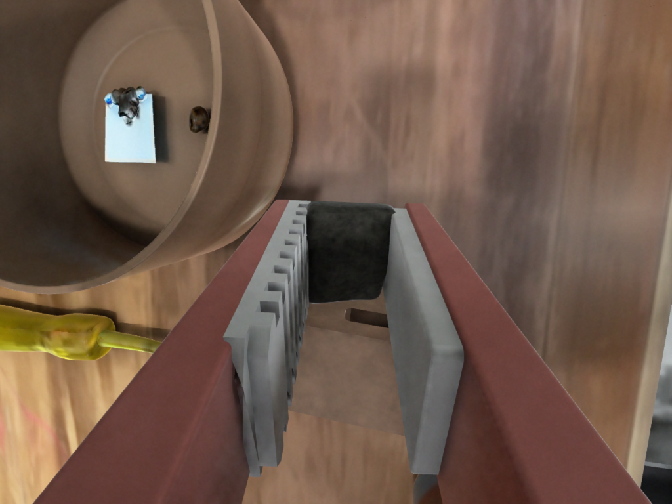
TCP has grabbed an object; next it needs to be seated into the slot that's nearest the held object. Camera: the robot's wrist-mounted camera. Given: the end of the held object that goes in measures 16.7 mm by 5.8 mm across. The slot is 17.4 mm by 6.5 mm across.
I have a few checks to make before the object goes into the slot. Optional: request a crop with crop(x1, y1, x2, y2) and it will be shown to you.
crop(180, 130, 450, 400)
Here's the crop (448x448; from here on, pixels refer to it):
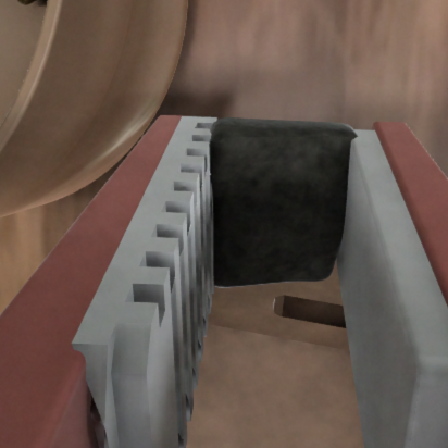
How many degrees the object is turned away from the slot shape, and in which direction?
20° counterclockwise
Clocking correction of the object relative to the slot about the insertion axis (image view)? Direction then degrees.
CW 20 deg
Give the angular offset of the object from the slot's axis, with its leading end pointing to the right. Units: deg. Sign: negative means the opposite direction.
-1
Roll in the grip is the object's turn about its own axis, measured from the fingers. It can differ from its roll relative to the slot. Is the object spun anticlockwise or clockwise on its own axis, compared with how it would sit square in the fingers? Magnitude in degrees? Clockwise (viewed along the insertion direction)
Anticlockwise, 11°
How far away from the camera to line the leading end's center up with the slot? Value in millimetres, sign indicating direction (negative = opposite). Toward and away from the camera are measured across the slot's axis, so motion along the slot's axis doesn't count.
+12.1
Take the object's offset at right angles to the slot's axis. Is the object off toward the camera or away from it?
toward
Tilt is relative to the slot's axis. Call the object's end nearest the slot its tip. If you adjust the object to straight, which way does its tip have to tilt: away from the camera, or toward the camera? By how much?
Toward the camera, 11 degrees
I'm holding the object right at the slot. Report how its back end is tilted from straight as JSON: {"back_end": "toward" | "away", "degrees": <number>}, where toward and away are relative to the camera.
{"back_end": "toward", "degrees": 11}
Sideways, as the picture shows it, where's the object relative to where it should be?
Too far left
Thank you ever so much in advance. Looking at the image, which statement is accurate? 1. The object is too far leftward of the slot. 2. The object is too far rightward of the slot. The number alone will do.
1
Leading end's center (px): (269, 279)
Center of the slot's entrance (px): (329, 313)
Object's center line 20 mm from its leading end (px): (288, 136)
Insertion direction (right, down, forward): [-0.10, 0.93, 0.36]
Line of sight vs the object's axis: 51°
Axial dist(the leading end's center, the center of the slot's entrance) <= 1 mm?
No
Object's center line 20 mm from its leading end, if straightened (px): (287, 125)
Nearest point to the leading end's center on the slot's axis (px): (340, 249)
